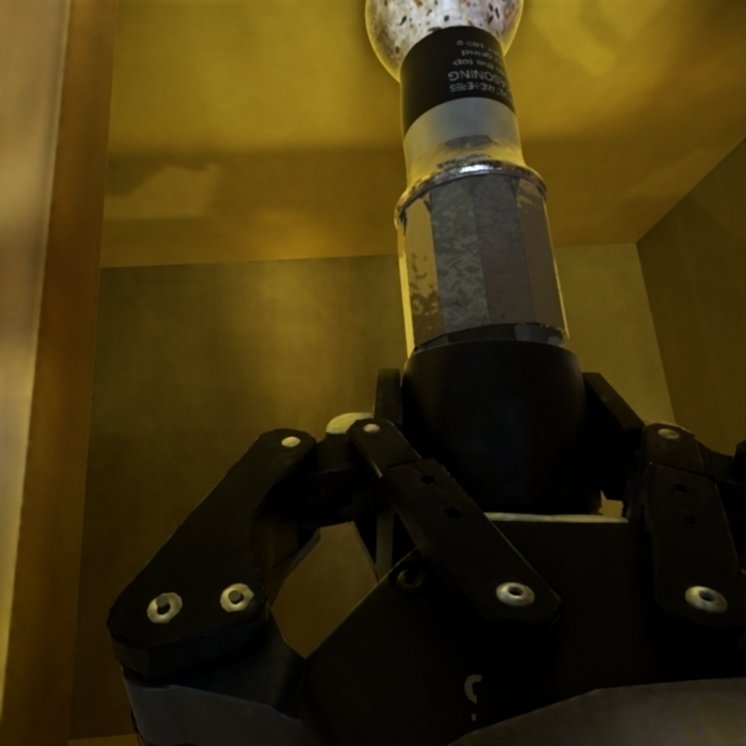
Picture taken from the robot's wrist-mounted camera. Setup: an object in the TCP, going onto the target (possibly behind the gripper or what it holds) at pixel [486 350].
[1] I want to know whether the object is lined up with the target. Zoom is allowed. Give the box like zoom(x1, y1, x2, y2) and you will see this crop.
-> zoom(310, 240, 600, 530)
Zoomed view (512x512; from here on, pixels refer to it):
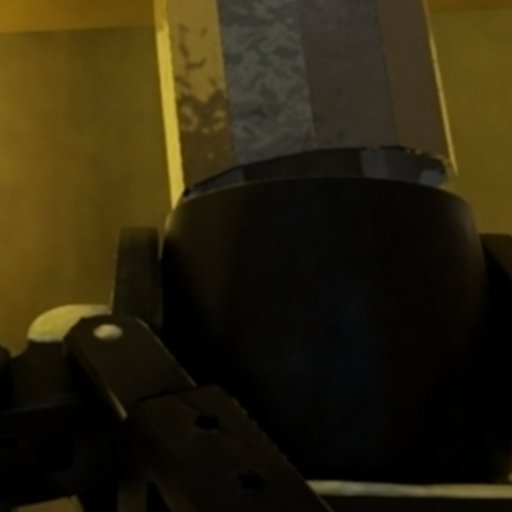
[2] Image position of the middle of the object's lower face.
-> (314, 217)
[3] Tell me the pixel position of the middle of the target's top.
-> (311, 195)
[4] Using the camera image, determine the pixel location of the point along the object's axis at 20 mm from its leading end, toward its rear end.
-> (318, 333)
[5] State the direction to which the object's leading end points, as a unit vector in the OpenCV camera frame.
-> [0.02, -0.97, 0.23]
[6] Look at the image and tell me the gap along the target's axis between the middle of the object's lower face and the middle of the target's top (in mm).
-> 5.8
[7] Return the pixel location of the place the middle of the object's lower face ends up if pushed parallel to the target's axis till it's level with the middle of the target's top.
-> (310, 185)
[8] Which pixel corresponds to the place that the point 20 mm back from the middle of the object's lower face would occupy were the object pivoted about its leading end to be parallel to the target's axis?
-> (329, 332)
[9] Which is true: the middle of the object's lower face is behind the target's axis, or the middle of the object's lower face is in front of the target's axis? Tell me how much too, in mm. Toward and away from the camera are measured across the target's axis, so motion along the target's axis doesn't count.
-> 6.2 mm in front
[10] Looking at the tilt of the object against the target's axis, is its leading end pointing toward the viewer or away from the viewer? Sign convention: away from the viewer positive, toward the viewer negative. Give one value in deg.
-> 0
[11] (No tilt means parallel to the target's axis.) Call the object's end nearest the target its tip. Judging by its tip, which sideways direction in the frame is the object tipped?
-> Right
